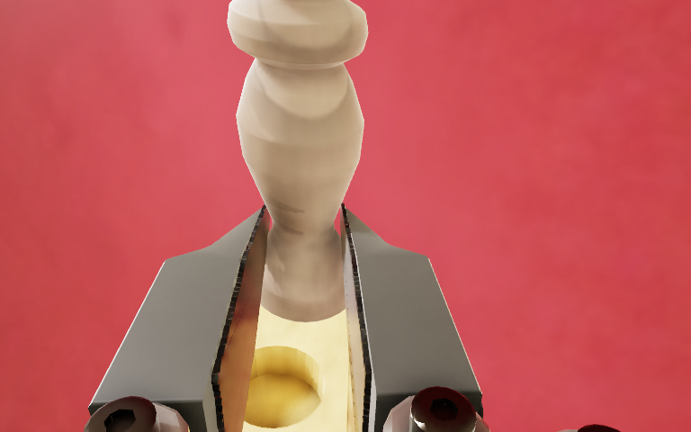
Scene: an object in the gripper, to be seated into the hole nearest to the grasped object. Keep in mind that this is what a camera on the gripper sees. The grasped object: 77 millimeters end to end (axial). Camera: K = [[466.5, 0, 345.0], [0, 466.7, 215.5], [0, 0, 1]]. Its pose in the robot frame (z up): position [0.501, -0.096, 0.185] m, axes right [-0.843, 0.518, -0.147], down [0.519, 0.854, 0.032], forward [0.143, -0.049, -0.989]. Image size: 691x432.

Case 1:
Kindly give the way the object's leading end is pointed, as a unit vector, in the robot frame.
[0.57, 0.61, -0.56]
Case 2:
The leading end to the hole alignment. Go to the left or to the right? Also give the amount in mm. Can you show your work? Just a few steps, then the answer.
Leading end at (304, 292), hole at (275, 383)
Gap along the axis ≈ 28.4 mm
Pushed straight in, it lands at (302, 364)
Its miss has a component of 27.6 px to the right
Scale that way ≈ 3.78 px/mm
Offset = 27.6 / 3.78 = 7.3 mm
Final answer: left, 7.3 mm
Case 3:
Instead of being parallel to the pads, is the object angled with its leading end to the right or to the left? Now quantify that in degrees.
left, 3°
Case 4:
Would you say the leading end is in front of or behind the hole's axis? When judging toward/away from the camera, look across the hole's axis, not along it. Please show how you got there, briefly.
Leading end at (304, 292), hole at (275, 383)
Gap along the axis ≈ 28.4 mm
Pushed straight in, it lands at (302, 364)
Its miss has a component of 18.0 px away from the viewer
Scale that way ≈ 3.29 px/mm
Offset = 18.0 / 3.29 = 5.5 mm
Final answer: behind
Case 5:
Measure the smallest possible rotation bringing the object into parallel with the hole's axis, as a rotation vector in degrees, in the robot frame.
[0, 1, 0]
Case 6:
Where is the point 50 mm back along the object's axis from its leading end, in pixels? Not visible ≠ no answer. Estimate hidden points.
(312, 87)
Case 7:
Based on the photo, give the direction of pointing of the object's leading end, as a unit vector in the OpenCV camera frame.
[-0.08, 0.80, 0.60]
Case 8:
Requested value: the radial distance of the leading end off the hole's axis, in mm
9.1 mm
